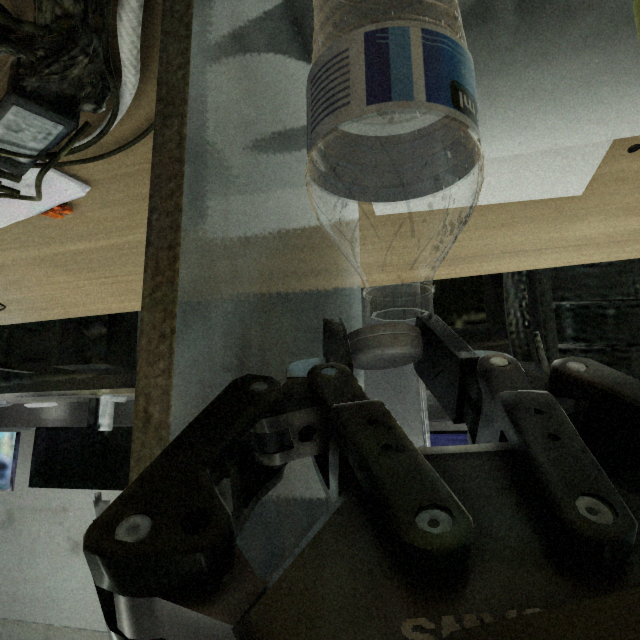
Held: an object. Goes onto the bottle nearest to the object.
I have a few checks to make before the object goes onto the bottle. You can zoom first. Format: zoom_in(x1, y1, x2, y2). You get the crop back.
zoom_in(290, 240, 470, 420)
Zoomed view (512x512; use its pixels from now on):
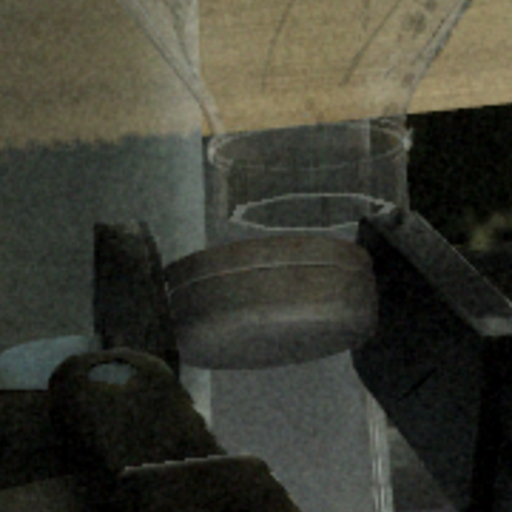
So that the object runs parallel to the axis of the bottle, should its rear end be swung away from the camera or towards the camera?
away
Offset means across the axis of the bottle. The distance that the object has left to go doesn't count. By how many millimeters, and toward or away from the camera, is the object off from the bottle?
5.6 mm toward the camera.
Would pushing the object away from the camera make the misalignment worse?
No
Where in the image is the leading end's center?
[260, 270]
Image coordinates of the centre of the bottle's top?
[310, 213]
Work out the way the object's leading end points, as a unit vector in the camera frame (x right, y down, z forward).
[-0.08, -0.94, 0.33]
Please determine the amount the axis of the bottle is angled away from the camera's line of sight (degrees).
77°
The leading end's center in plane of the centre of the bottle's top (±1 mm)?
no
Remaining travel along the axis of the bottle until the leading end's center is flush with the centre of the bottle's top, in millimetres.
8.2 mm
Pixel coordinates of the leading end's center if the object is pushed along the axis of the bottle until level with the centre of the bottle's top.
[258, 205]
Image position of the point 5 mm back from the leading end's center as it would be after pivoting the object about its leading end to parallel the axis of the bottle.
[262, 311]
